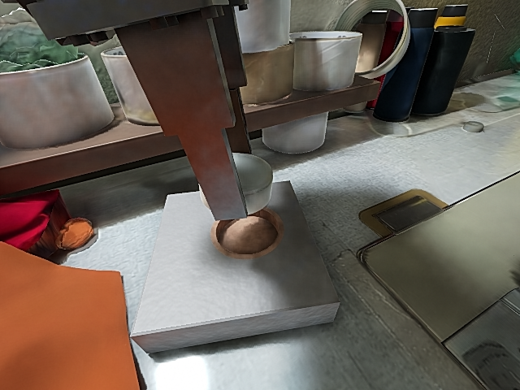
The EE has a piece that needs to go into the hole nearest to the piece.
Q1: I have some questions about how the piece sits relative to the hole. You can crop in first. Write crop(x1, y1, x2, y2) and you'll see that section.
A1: crop(140, 140, 290, 290)
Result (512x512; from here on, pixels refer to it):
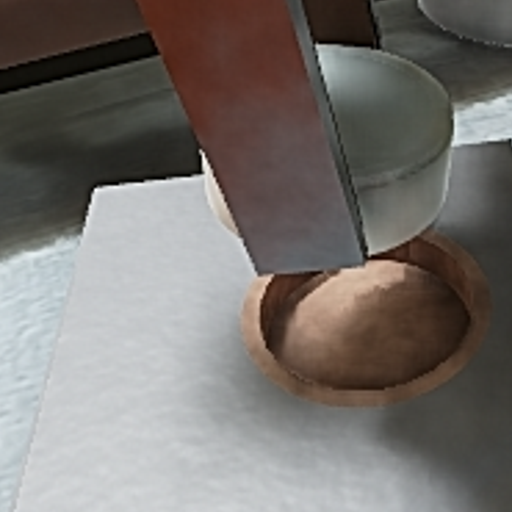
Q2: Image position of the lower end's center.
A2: [328, 181]
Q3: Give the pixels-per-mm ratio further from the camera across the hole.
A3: 3.7
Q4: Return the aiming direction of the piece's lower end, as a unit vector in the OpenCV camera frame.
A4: [-0.06, 0.77, 0.63]
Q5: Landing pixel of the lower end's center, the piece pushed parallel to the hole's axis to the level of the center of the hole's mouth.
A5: [345, 305]
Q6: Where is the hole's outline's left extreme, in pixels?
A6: [258, 317]
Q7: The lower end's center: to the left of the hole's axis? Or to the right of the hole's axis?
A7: left
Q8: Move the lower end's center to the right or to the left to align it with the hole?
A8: right
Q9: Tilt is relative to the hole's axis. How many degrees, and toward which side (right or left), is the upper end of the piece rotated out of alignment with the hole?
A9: 6° to the right
